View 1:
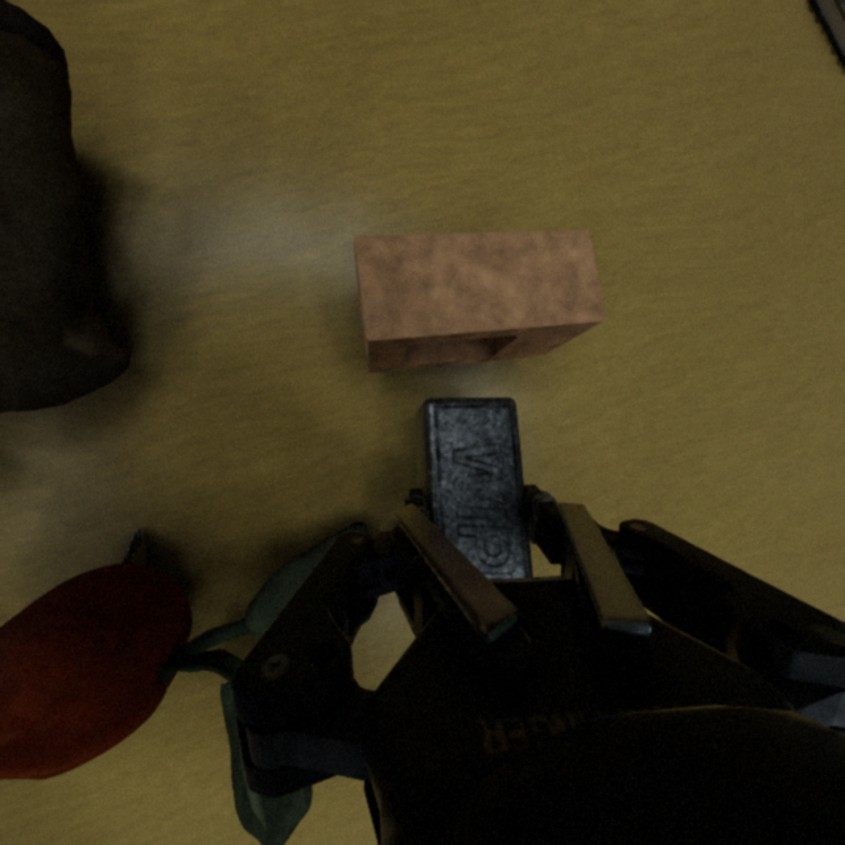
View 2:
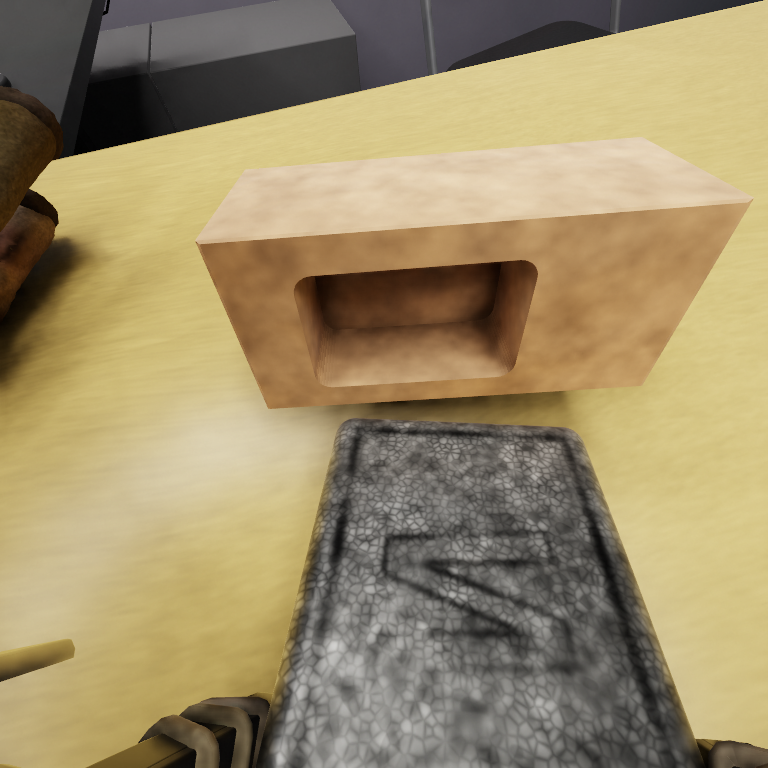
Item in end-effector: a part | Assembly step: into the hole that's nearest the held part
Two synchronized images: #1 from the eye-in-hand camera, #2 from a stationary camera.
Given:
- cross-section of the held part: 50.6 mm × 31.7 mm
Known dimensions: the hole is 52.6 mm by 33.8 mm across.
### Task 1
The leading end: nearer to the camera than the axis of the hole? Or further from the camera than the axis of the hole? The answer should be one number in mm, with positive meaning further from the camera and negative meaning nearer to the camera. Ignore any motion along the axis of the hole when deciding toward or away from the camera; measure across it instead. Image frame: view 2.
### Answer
20.7

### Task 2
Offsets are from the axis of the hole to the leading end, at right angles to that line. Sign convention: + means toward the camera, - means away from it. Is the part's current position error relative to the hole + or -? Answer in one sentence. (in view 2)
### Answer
The error is -.

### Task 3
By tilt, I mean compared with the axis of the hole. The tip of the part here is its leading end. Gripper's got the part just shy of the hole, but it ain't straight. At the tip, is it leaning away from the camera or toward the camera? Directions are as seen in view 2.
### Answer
Away

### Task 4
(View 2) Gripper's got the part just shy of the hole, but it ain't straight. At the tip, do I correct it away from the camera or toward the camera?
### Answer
Toward

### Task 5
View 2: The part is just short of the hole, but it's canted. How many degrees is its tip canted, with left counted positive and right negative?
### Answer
-5°

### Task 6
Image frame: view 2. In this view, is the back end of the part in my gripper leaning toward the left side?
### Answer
Yes

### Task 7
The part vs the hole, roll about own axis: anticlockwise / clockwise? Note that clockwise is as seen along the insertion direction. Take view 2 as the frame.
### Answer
clockwise

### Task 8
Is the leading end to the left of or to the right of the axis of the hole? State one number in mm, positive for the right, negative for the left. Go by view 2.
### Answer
3.7

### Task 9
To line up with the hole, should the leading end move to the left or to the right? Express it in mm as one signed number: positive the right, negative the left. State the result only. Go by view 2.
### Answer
-3.7
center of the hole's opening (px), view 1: [455, 352]
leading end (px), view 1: [462, 402]
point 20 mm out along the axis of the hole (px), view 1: [461, 391]
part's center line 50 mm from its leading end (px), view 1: [469, 494]
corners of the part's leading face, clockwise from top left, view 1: [425, 396], [515, 396], [492, 407], [415, 408]
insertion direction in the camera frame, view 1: [-0.14, -0.99, 0.07]
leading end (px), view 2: [449, 460]
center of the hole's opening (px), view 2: [414, 332]
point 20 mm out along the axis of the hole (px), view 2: [422, 394]
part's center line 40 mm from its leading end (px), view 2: [459, 668]
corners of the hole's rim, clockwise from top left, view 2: [287, 277], [542, 258], [513, 375], [318, 388]
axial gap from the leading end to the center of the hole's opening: 22.9 mm
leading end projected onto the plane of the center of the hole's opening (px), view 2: [437, 388]
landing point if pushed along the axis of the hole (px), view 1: [456, 362]

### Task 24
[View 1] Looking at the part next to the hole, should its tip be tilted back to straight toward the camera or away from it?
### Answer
Its tip should be tilted back toward the camera.

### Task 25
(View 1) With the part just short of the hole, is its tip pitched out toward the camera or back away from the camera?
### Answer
Back away from the camera
